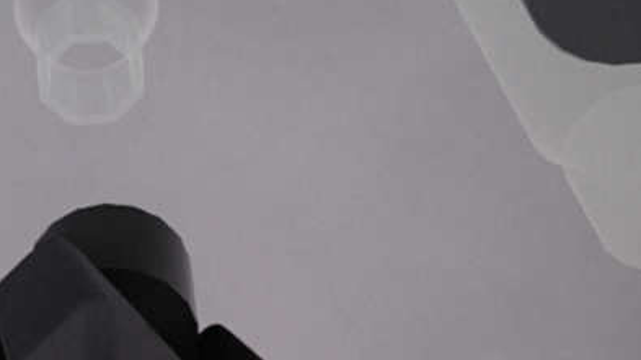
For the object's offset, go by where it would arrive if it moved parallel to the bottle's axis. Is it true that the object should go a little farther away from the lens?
No
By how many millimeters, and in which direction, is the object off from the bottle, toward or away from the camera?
8.1 mm away from the camera
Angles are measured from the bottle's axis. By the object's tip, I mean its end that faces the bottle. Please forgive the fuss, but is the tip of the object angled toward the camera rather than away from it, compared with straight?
No
